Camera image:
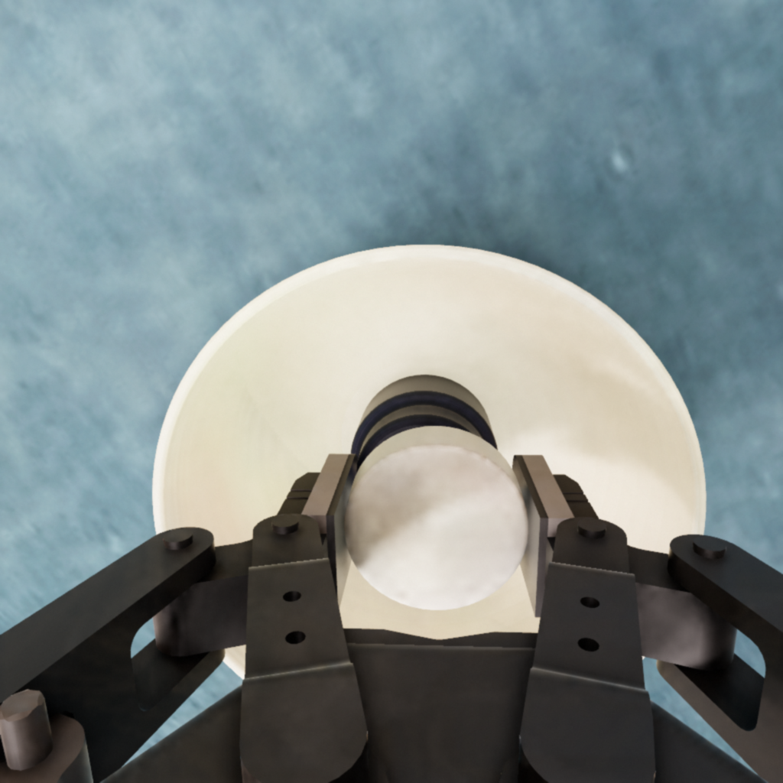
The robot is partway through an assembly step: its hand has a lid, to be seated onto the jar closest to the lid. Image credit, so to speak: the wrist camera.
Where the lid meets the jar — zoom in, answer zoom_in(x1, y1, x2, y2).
zoom_in(280, 360, 570, 650)
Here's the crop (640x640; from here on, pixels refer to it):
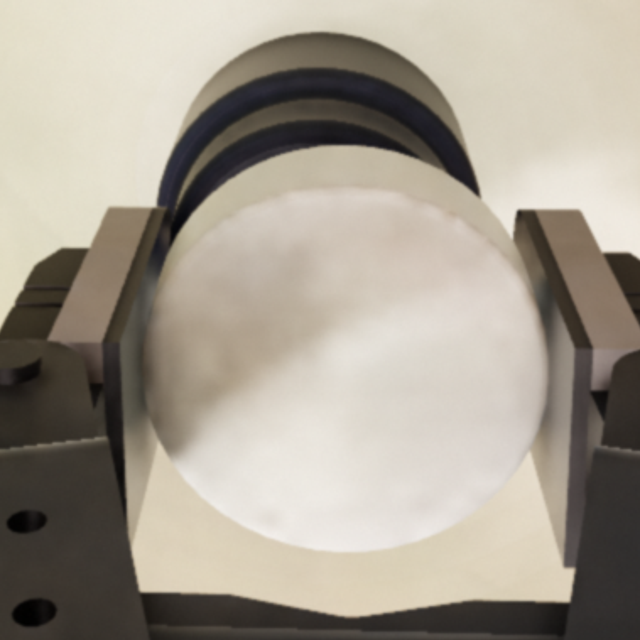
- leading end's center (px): (342, 321)
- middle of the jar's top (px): (316, 270)
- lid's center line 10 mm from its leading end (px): (343, 366)
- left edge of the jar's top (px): (166, 267)
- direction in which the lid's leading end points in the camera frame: [0.06, -0.27, 0.96]
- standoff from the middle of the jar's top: 9.8 mm
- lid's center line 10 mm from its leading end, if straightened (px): (343, 366)
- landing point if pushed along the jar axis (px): (342, 282)
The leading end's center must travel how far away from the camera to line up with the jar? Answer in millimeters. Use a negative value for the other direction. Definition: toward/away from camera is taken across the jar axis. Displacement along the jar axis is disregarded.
-1.4
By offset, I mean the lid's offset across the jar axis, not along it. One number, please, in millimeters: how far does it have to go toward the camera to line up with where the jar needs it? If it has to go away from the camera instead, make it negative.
+1.4 mm
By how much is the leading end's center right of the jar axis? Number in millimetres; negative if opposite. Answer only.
+2.9
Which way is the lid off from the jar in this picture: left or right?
right
